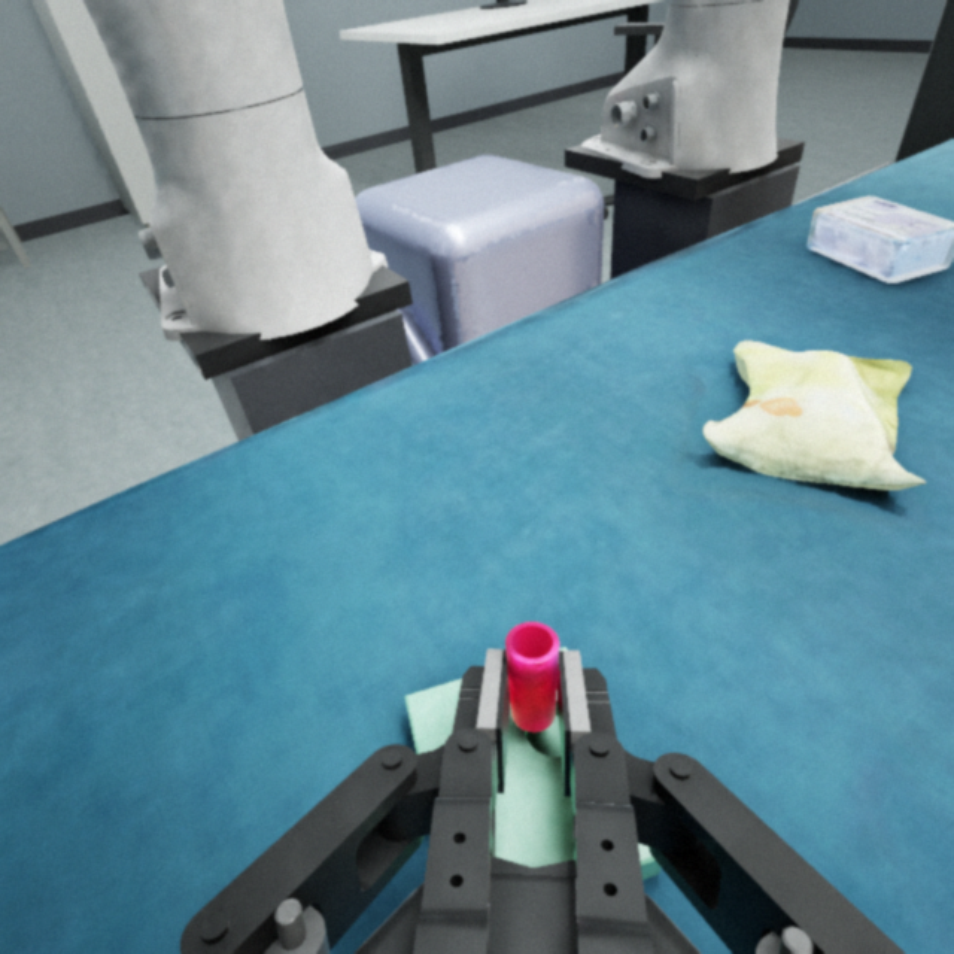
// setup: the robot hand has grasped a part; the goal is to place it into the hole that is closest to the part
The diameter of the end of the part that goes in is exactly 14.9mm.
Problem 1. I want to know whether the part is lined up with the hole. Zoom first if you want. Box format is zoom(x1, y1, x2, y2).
zoom(430, 610, 620, 800)
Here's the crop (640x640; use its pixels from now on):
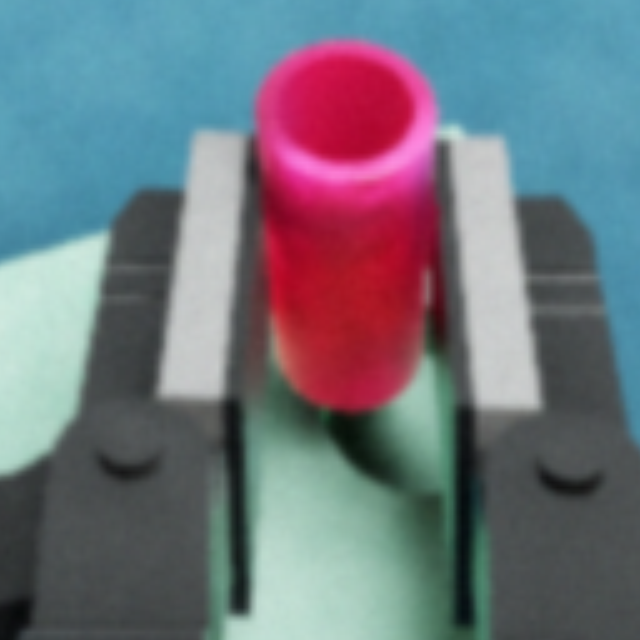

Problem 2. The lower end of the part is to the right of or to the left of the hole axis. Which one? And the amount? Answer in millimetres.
left, 6.5 mm

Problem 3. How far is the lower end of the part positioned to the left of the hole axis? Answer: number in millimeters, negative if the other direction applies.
6.5

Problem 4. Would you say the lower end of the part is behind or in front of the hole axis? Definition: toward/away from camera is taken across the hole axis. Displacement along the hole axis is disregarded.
behind

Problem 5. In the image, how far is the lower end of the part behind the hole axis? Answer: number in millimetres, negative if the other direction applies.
2.5

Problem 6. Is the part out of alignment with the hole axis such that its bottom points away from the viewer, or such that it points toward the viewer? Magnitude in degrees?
toward, 6°

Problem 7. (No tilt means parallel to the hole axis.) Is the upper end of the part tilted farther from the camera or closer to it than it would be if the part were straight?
farther

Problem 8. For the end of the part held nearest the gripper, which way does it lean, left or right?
right

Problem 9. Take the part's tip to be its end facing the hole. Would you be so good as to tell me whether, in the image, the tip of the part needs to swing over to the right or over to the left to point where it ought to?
It needs to swing 2° over to the right.
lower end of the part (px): [349, 349]
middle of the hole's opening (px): [417, 395]
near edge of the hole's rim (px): [423, 493]
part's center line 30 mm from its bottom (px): [346, 149]
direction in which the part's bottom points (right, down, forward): [0.06, 0.82, 0.57]
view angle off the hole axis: 27°
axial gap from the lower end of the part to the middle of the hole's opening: 4.4 mm
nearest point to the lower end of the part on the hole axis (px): [417, 372]
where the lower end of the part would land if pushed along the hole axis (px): [350, 371]
